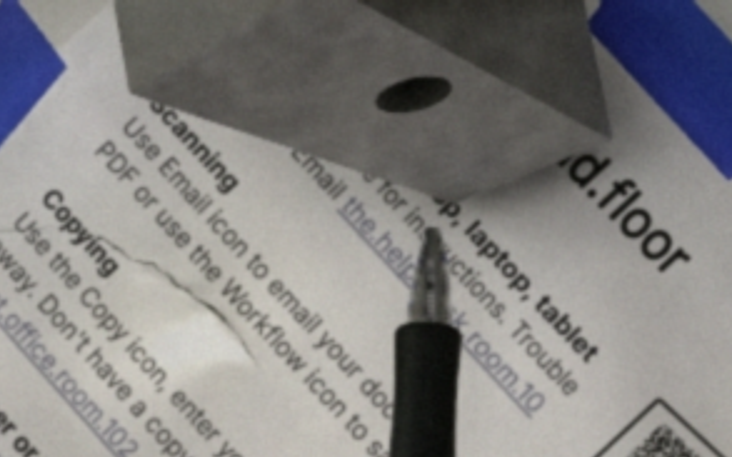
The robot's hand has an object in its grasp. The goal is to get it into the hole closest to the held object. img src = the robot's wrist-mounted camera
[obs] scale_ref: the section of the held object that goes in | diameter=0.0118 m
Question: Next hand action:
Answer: Swing the object's tail end 13° right and 4° away from the camera, pivoting on its leading end. Move the object 1.1 mm right and 8.6 mm away from the camera. Then push it straight in.
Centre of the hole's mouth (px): (413, 95)
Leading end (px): (433, 229)
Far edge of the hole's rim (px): (416, 110)
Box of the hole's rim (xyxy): [375, 76, 451, 113]
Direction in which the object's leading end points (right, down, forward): [0.05, -0.99, 0.12]
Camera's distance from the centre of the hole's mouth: 22.3 cm
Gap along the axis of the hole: 28.0 mm
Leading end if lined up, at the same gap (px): (442, 242)
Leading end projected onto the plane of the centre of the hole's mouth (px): (403, 76)
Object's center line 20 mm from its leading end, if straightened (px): (455, 340)
